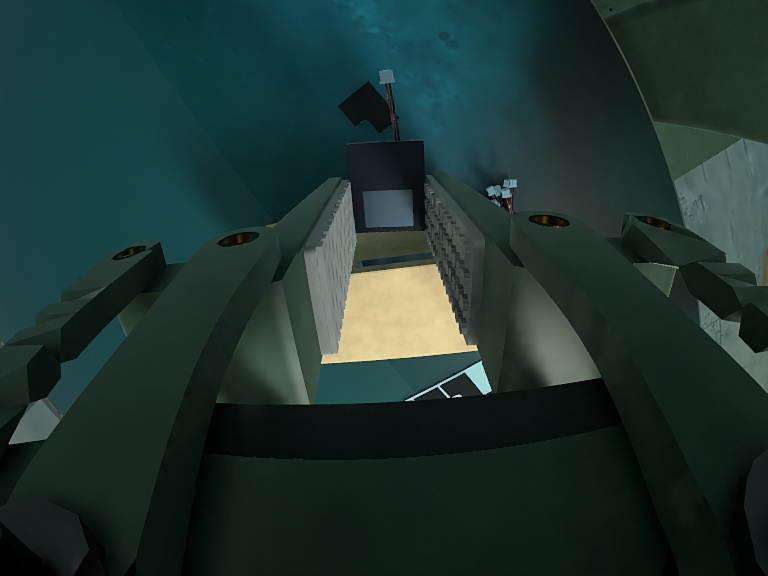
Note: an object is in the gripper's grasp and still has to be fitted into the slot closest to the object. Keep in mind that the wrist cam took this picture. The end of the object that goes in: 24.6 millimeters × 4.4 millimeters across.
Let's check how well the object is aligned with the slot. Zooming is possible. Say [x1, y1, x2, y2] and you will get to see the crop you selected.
[270, 20, 570, 320]
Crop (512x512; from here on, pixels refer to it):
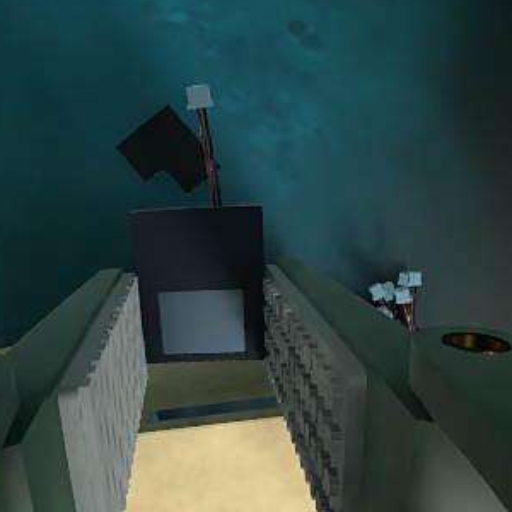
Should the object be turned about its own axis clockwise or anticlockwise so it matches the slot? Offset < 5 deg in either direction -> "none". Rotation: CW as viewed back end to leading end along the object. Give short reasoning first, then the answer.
Across its leading end, its midline runs from [144, 360] to [266, 356]
Matched to the slot, that would run from [145, 359] to [266, 356]
So it's rolled about 0°
So: none
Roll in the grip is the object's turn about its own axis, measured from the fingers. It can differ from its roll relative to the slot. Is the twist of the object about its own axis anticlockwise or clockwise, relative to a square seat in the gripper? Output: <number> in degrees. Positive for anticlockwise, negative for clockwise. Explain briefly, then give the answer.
Across its leading end, its midline runs from [144, 360] to [266, 356]
Square in the fingers, that would run from [144, 361] to [265, 354]
So it's rolled about 5° clockwise
So: -5
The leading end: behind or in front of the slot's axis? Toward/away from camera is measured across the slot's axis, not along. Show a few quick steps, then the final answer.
Leading end at [205, 357], slot at [214, 409]
Gap along the axis ≈ 12.5 mm
Pushed straight in, it lands at [214, 414]
Its miss has a component of 5.1 px toward the viewer
Scale that way ≈ 1.79 px/mm
Offset = 5.1 / 1.79 = 2.8 mm
So: In front
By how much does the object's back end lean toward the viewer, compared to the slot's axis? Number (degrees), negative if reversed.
+4
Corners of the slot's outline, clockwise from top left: [156, 411], [274, 396], [275, 407], [152, 421]
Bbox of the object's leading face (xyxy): [143, 352, 266, 364]
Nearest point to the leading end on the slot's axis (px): [205, 353]
